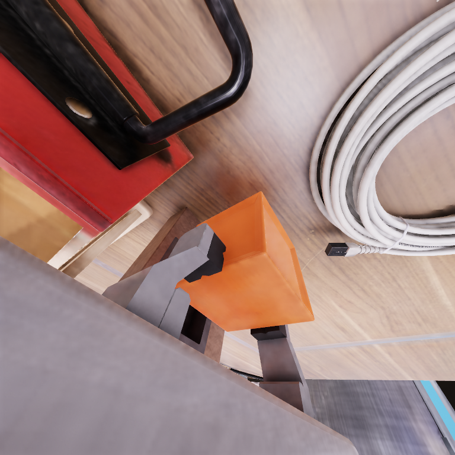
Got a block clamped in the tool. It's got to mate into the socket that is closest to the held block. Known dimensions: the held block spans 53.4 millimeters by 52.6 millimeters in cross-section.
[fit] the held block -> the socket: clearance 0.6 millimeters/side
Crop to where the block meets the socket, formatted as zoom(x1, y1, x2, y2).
zoom(90, 180, 340, 430)
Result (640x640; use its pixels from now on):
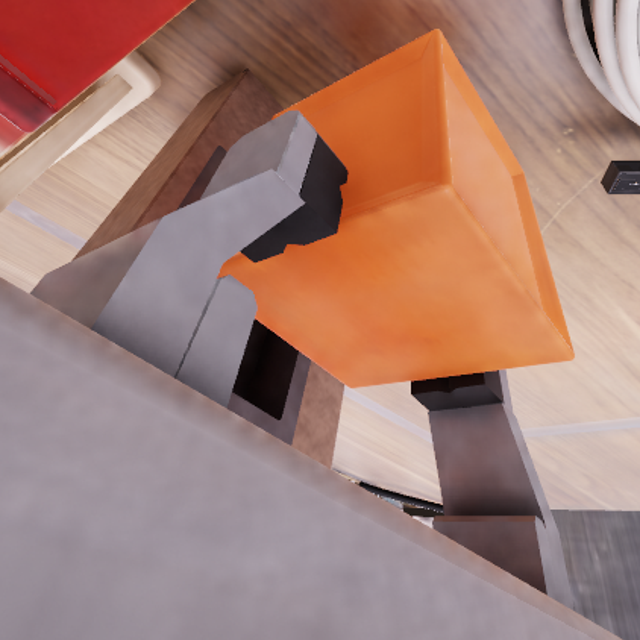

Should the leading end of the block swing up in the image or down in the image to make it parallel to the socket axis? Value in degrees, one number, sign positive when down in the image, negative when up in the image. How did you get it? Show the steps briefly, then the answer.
Leading end at [307, 241]
50 mm back along its center line: [483, 182]
If it were straight, that would be at [483, 186]
The difference has a component of 4.4 px up in the image
At about 4.74 px/mm, that's 4.4 / 4.74 = 0.9 mm
Its rear end leans asin(0.9 / 50) = 1° that way, so its leading end points down in the image
Answer: -1

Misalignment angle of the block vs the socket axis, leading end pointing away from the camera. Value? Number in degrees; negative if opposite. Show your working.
Leading end at [307, 241]
50 mm back along its center line: [483, 182]
If it were straight, that would be at [483, 186]
The difference has a component of 1.4 px away from the camera
At about 1.19 px/mm, that's 1.4 / 1.19 = 1.2 mm
Its rear end leans asin(1.2 / 50) = 1° that way, so its leading end points towards the camera
Answer: -1

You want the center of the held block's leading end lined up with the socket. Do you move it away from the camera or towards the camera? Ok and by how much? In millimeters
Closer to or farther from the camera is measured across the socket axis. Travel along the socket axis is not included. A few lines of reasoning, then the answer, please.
Leading end at [307, 241], socket at [250, 286]
Gap along the axis ≈ 30.8 mm
Pushed straight in, it lands at [231, 265]
Its miss has a component of 15.2 px towards the camera
Scale that way ≈ 2.54 px/mm
Offset = 15.2 / 2.54 = 6.0 mm
Answer: Away, 6.0 mm
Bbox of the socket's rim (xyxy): [131, 170, 321, 421]
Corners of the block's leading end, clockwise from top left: [271, 115], [370, 223], [349, 390], [192, 275]
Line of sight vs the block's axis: 53°
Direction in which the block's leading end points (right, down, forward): [-0.81, 0.39, 0.43]
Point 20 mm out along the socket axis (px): [298, 274]
